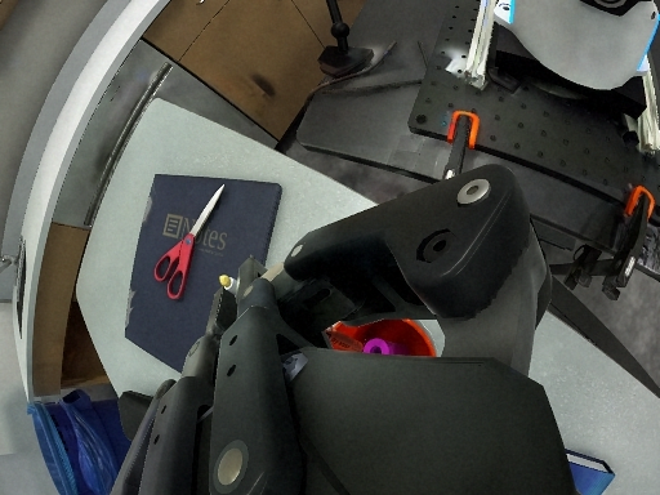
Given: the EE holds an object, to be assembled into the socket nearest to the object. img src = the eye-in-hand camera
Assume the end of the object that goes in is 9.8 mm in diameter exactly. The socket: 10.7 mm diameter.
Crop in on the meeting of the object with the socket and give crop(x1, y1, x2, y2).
crop(270, 270, 400, 400)
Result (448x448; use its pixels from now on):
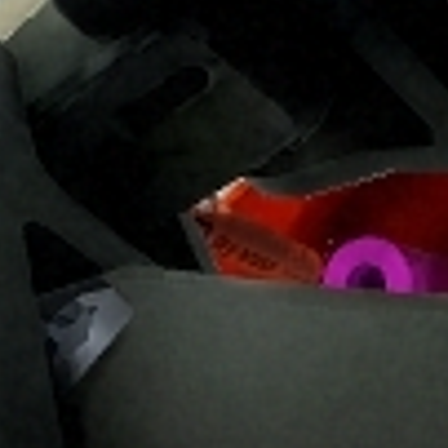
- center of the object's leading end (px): (302,271)
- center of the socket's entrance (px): (365,285)
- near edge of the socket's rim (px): (384,289)
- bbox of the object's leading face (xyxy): [282, 248, 324, 293]
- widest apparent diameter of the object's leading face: 46 px
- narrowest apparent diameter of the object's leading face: 41 px
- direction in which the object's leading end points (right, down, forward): [0.49, 0.47, 0.73]
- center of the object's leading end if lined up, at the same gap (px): (305,272)
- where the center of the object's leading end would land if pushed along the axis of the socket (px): (363,284)

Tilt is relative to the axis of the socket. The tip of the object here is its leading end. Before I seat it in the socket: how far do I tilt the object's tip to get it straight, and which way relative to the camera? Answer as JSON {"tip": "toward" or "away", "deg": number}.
{"tip": "toward", "deg": 4.4}

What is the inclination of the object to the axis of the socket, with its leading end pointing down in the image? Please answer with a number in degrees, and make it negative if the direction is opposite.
5.1

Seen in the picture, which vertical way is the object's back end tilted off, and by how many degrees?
Up, 5.1°

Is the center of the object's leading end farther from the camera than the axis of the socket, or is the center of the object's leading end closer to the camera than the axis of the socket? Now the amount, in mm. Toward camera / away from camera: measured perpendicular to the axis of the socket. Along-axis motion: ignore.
farther, 0.6 mm
